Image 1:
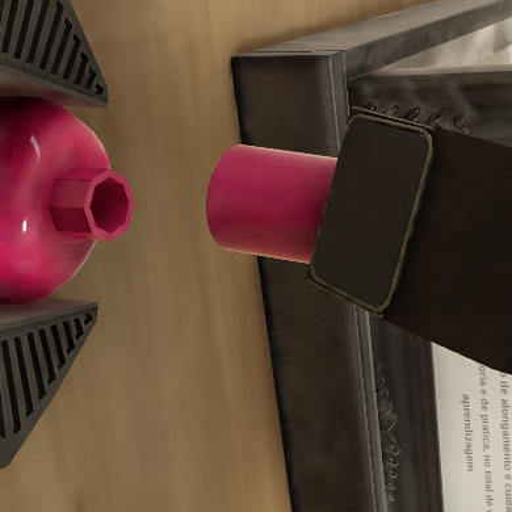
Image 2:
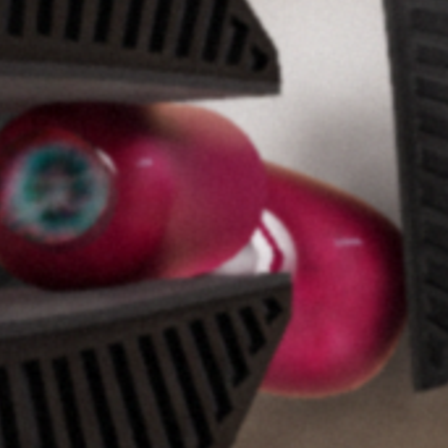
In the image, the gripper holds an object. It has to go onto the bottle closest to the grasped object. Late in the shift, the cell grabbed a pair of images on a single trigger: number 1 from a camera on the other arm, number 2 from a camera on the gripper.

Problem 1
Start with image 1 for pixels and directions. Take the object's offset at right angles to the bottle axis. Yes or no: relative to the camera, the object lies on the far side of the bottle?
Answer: No

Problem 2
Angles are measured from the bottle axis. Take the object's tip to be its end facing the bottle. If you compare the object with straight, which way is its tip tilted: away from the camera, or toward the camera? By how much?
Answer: Toward the camera, 5 degrees

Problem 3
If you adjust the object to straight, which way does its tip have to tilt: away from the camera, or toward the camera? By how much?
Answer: Away from the camera, 5 degrees

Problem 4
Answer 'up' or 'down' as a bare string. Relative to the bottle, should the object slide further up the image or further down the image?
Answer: down

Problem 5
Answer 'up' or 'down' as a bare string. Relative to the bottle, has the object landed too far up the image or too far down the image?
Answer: up

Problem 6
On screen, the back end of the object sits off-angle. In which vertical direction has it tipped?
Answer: Down

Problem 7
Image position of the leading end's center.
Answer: [232, 197]

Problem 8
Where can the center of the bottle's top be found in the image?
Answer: [110, 205]

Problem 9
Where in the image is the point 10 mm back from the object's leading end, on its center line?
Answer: [285, 205]

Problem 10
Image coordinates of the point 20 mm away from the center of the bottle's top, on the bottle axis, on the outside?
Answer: [198, 210]

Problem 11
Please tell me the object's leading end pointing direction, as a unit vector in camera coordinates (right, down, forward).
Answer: [-0.94, -0.16, 0.30]

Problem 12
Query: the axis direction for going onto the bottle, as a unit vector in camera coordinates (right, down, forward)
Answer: [-0.92, -0.07, 0.38]

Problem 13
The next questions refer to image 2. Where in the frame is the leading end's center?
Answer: [180, 190]

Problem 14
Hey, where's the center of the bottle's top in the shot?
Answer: [213, 261]

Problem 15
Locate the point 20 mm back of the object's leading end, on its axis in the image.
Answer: [119, 193]

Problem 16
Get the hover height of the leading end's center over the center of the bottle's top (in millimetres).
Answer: 31.1

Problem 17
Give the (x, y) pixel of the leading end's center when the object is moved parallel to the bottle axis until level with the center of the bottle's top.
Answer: [233, 208]

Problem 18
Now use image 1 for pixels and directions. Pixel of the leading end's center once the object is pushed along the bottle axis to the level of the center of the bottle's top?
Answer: [87, 189]

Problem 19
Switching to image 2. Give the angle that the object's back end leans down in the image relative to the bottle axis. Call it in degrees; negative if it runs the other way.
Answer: 5

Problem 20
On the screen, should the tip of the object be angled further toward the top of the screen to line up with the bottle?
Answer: No
